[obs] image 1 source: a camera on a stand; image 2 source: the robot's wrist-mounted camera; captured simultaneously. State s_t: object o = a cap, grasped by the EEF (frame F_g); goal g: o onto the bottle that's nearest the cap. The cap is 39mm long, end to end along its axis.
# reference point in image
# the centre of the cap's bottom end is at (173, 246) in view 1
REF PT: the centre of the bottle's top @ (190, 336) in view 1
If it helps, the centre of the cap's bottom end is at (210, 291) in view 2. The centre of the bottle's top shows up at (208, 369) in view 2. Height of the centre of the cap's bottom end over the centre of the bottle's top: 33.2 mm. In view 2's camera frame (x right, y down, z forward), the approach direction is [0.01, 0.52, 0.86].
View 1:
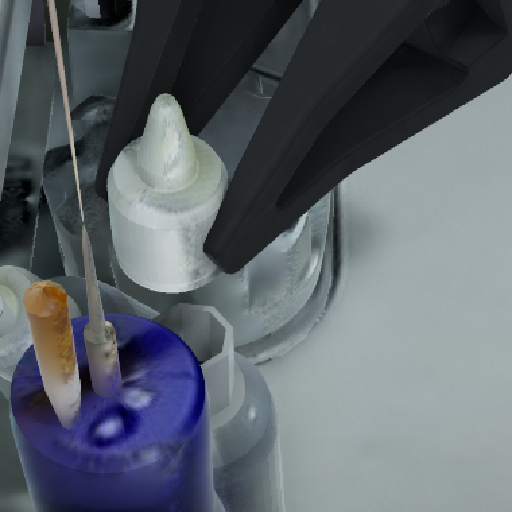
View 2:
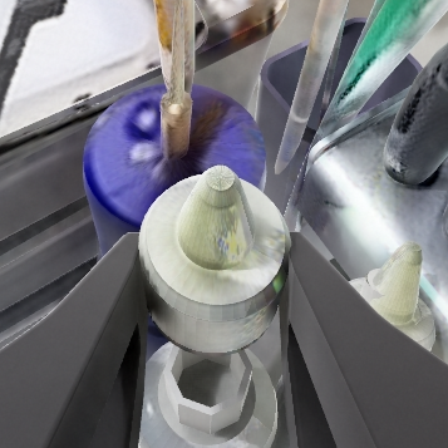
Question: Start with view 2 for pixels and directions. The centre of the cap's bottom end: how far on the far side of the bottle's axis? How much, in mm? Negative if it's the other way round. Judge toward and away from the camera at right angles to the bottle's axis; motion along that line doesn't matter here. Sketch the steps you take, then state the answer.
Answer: View 2: leading end at (210, 291), bottle at (208, 369)
View 1: leading end at (173, 246), bottle at (190, 336)
Let g be the gap along the axis, d the offset away from view 2's camera, and s the offset to the right in view 2
s ≈ 0.0 mm
In view 2 it looks 12.7 mm out along the axis: 0.28 g + 0.96 d = 12.7
In view 1 it looks 17.4 mm out along the axis: 0.6 g - 0.62 d + 0.51 s = 17.4
Solving: g = 32.8 mm, d = 3.7 mm
Answer: 3.7

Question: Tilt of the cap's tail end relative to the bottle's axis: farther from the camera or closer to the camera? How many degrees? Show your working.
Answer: If it were straight, the cap would be seen about 22° from end-on
It's seen about 21° from end-on
Its tail end leans 22 - 21 = 1° closer to the camera, so its leading end points farther from the camera
Answer: closer, 1°
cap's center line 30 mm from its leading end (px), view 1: (168, 140)
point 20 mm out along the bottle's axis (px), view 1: (187, 276)
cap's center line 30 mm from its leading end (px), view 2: (213, 208)
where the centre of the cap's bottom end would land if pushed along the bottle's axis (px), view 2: (208, 351)
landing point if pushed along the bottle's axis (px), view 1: (179, 348)

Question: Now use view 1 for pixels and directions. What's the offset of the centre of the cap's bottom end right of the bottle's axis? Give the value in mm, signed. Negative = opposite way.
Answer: -2.4

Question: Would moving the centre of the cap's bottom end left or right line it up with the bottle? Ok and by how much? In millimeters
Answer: right, 2.4 mm
